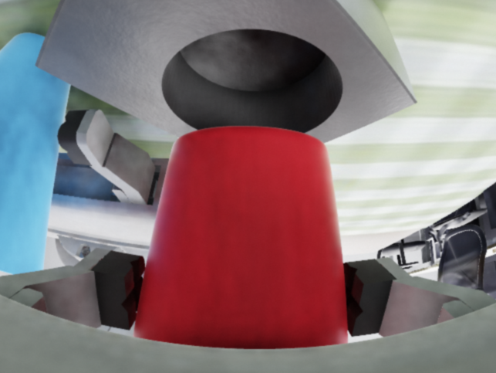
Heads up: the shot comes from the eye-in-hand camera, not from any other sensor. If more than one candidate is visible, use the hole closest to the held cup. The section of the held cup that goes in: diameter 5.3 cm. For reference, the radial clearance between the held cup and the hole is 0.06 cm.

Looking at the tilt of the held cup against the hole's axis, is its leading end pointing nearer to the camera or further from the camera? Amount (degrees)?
12.8° nearer

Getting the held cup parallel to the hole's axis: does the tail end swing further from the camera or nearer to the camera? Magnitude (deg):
12.8° nearer
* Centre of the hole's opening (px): [251, 98]
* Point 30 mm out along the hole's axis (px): [248, 195]
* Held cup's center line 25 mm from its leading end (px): [246, 230]

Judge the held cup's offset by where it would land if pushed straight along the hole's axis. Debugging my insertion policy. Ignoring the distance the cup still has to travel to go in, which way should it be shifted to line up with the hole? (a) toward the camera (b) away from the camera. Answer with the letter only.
a

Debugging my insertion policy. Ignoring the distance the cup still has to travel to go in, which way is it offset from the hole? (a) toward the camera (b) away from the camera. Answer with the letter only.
b
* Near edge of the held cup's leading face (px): [251, 123]
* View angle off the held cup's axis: 75.5°
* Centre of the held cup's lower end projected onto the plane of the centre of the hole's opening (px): [251, 118]
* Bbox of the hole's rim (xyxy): [161, 28, 342, 142]
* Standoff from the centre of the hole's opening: 11 mm
